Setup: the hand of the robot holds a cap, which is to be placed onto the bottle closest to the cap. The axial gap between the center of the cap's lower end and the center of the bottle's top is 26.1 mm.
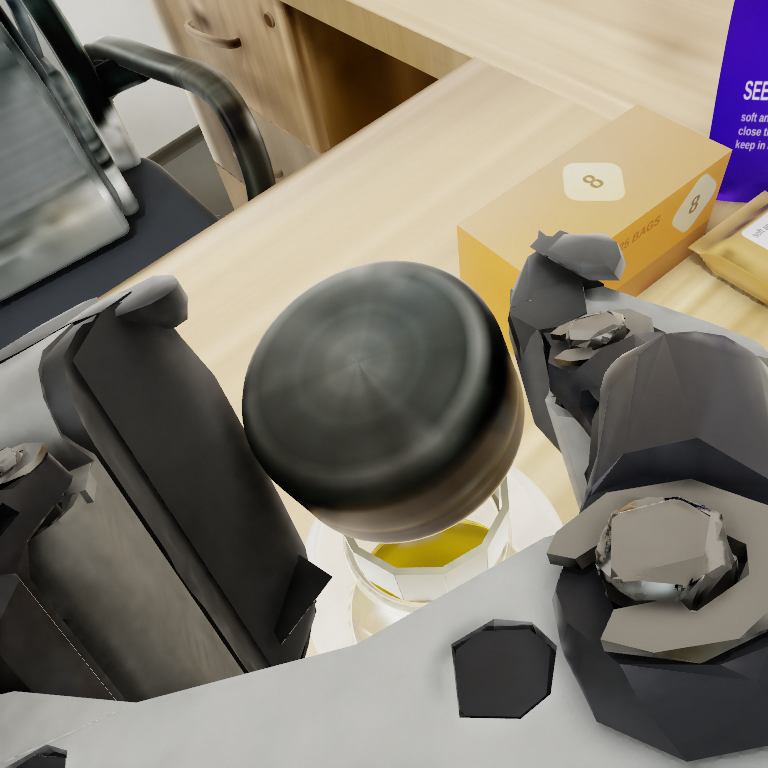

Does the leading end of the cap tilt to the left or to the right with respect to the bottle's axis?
right
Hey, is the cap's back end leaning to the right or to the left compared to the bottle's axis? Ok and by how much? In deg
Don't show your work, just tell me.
left, 12 degrees
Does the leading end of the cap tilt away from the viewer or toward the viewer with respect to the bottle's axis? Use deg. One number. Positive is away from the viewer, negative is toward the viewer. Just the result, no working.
1
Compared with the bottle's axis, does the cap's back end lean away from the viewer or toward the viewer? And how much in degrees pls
toward, 1 degree
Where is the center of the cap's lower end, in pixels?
[400, 422]
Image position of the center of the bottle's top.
[419, 488]
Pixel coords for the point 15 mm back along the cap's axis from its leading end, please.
[369, 378]
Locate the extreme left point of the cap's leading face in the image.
[288, 460]
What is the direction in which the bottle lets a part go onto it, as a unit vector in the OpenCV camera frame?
[0.14, 0.56, 0.82]
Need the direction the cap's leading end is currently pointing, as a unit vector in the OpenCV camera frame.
[0.33, 0.49, 0.81]
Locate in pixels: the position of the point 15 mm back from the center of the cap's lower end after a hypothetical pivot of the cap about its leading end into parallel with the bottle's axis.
[388, 370]
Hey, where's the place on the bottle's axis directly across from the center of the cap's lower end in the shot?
[403, 421]
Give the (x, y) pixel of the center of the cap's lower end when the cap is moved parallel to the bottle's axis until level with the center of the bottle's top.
[416, 489]
